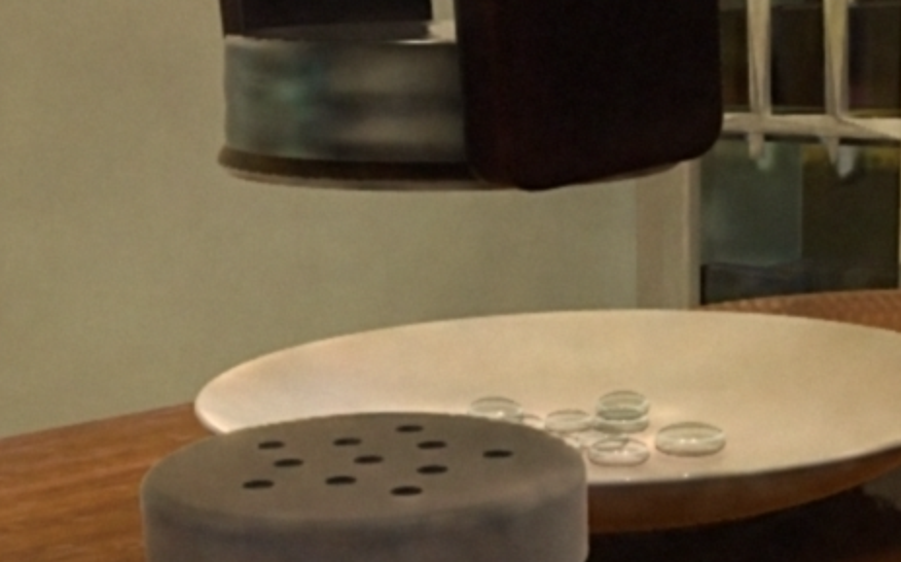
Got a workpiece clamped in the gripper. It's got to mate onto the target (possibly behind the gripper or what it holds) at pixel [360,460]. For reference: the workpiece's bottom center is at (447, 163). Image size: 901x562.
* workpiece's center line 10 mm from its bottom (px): (447, 56)
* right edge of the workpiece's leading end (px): (680, 159)
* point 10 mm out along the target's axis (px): (354, 352)
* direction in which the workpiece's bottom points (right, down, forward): [0.02, 0.97, 0.26]
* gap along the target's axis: 24.7 mm
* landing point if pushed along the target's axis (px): (457, 415)
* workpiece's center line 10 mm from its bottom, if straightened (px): (442, 56)
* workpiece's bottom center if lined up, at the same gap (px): (345, 187)
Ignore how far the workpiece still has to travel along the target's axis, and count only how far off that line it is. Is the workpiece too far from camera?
Yes
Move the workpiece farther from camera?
No
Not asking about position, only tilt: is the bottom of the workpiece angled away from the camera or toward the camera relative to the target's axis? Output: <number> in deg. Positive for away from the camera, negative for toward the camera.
0
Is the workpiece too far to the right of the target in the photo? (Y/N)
Y
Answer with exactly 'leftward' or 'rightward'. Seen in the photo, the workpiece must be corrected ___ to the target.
leftward
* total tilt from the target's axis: 3°
